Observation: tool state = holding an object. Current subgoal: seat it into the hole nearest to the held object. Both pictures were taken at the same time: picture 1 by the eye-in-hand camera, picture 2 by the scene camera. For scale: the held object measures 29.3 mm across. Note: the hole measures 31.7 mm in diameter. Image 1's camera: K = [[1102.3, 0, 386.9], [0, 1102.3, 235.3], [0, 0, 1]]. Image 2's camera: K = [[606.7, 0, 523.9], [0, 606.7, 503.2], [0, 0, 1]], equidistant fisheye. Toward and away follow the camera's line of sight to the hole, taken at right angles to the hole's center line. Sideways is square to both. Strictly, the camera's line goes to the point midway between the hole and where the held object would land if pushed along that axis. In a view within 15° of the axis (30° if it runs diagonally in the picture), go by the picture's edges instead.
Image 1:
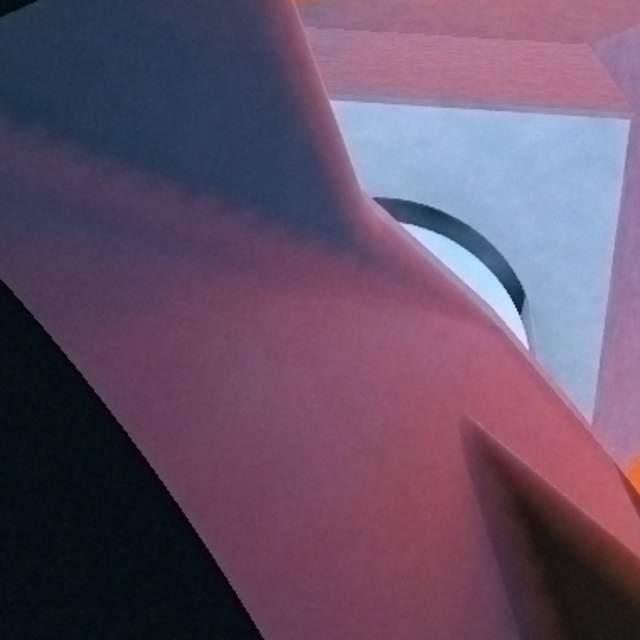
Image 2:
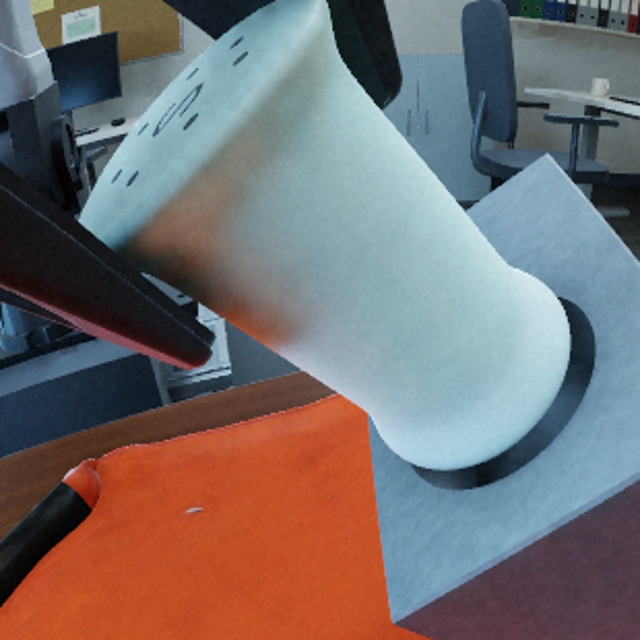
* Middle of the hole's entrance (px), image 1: [378, 346]
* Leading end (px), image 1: [379, 368]
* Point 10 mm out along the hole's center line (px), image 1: [370, 391]
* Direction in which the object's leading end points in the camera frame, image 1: [0.12, -0.12, 0.98]
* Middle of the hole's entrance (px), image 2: [491, 384]
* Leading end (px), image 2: [468, 367]
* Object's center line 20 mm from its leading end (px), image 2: [377, 284]
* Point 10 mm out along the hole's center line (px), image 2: [445, 342]
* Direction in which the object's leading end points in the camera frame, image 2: [0.42, 0.28, 0.86]
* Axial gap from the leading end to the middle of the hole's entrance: 4.5 mm
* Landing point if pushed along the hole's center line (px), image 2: [488, 385]
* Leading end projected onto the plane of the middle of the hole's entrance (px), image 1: [383, 348]

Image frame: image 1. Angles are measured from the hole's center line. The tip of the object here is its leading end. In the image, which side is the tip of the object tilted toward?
Right

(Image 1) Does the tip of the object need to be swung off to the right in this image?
No.

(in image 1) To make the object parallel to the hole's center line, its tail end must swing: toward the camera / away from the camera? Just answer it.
Away

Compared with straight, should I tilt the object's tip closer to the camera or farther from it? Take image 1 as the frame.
Closer to the camera.

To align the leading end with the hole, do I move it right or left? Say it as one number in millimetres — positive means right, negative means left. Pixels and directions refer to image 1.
-0.5

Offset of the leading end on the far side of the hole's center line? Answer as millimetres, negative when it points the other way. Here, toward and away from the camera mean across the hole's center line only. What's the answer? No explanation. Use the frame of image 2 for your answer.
0.4

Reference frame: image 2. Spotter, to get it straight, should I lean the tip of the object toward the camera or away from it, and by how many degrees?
Toward the camera, 12°
